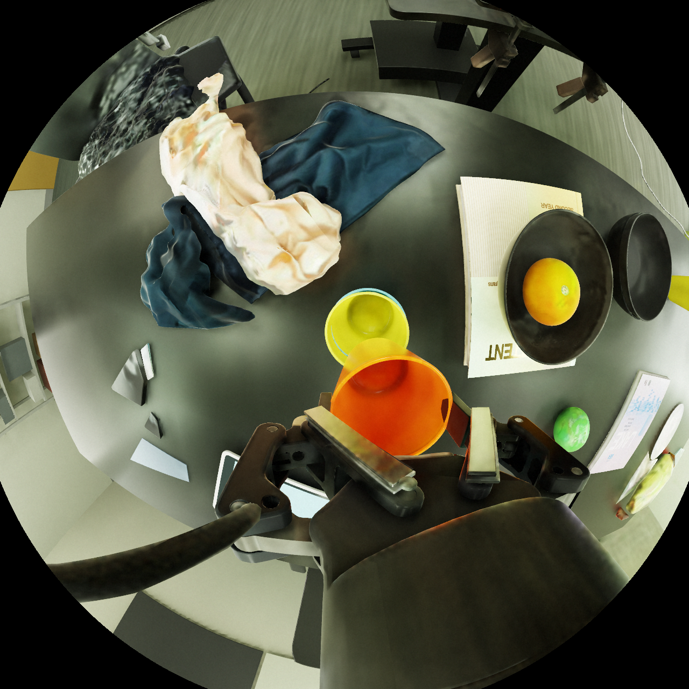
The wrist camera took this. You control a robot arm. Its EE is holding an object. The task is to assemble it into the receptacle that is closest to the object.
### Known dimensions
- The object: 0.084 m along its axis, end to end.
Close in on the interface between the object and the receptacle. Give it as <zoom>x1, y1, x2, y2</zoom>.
<zoom>270, 280, 480, 490</zoom>
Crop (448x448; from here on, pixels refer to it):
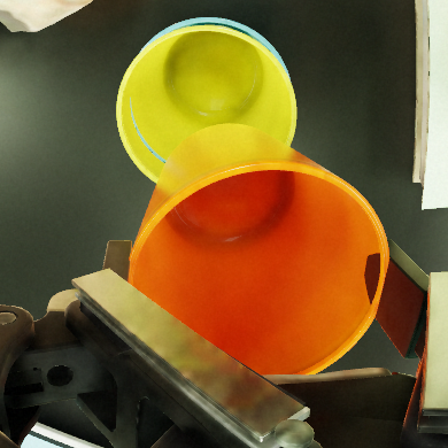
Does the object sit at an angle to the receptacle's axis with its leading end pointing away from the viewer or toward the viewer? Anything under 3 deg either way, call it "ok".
away
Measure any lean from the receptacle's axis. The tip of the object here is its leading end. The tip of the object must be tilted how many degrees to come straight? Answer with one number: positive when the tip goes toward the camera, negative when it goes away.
+4°
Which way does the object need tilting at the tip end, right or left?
Right
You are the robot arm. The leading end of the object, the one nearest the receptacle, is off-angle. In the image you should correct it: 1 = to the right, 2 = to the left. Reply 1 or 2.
1
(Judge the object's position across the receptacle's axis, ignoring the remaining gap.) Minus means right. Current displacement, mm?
-11.6 mm
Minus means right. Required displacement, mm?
11.6 mm
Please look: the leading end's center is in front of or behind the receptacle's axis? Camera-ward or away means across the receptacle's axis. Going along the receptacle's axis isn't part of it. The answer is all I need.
behind
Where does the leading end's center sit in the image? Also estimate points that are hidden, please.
(226, 185)
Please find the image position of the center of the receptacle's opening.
(205, 116)
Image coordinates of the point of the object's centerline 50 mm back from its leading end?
(244, 239)
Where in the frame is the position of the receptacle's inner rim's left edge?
(120, 108)
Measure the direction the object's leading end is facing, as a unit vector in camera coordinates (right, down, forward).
[-0.01, -0.28, 0.96]
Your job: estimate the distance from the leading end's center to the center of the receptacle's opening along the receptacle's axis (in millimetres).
11.2 mm
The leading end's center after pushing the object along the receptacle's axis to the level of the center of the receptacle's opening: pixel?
(226, 175)
